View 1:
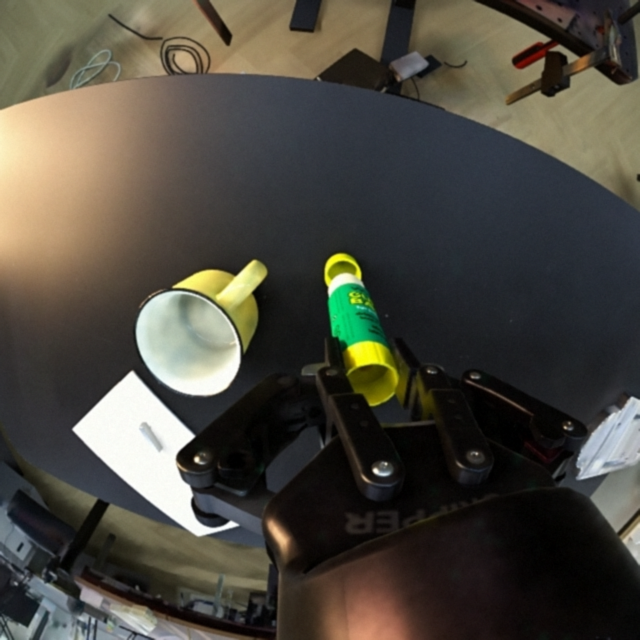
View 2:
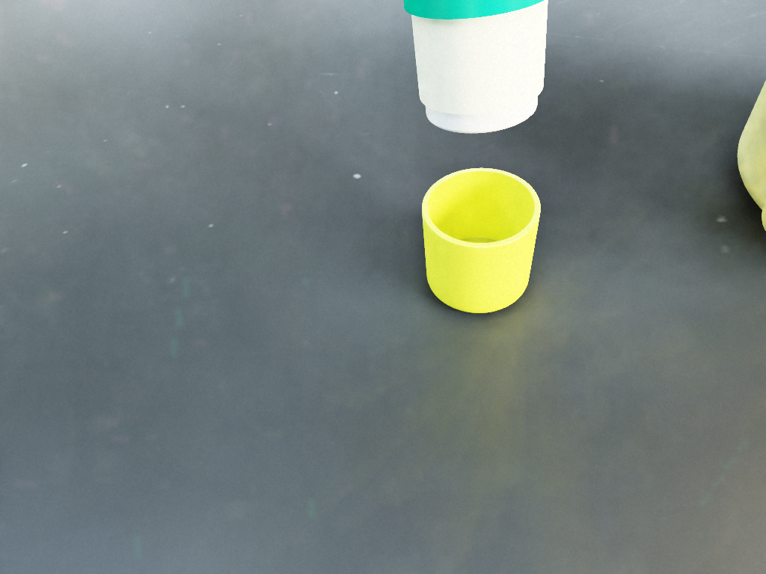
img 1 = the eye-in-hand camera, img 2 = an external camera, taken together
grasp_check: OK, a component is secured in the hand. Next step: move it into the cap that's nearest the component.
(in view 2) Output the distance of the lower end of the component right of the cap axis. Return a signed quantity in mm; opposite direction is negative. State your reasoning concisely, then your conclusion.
Leading end at [480, 110], cap at [480, 204]
Gap along the axis ≈ 26.3 mm
Pushed straight in, it lands at [477, 197]
Its miss has a component of 3.7 px left
Scale that way ≈ 3.85 px/mm
Offset = 3.7 / 3.85 = 1.0 mm
Final answer: -1.0
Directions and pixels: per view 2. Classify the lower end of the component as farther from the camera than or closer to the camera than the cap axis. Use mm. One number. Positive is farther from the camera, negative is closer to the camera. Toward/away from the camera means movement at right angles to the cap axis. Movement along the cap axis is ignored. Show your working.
View 2: leading end at [480, 110], cap at [480, 204]
View 1: leading end at [345, 287], cap at [343, 276]
Let g be the gap along the axis, d the offset away from view 2's camera, and s the offset to the right in view 2
s ≈ -1.0 mm
In view 2 it looks 21.3 mm out along the axis: 0.74 g + 0.67 d = 21.3
In view 1 it looks 9.0 mm out along the axis: 0.24 g + 0.95 d - 0.18 s = 9.0
Solving: g = 26.4 mm, d = 2.6 mm
Final answer: 2.6
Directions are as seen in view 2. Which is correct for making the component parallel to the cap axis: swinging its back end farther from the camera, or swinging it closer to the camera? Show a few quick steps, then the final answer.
If it were straight, the component would be seen about 57° from end-on
It's seen about 67° from end-on
Its back end leans 67 - 57 = 10° farther from the camera, so its leading end points closer to the camera
Final answer: closer
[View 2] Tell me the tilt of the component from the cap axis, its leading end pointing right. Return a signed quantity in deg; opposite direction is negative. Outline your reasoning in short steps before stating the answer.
Leading end at [480, 110]
10 mm back along its center line: [479, 65]
If it were straight, that would be at [482, 69]
The difference has a component of 3.0 px left
At about 4.73 px/mm, that's 3.0 / 4.73 = 0.6 mm
Its back end leans asin(0.6 / 10) = 3° that way, so its leading end points right
Final answer: 3
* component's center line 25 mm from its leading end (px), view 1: [349, 303]
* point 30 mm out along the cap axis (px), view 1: [344, 285]
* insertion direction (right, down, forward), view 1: [0.03, -0.36, 0.93]
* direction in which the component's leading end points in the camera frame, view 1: [-0.04, -0.51, 0.86]
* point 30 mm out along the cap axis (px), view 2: [485, 102]
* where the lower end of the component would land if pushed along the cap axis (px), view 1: [344, 279]
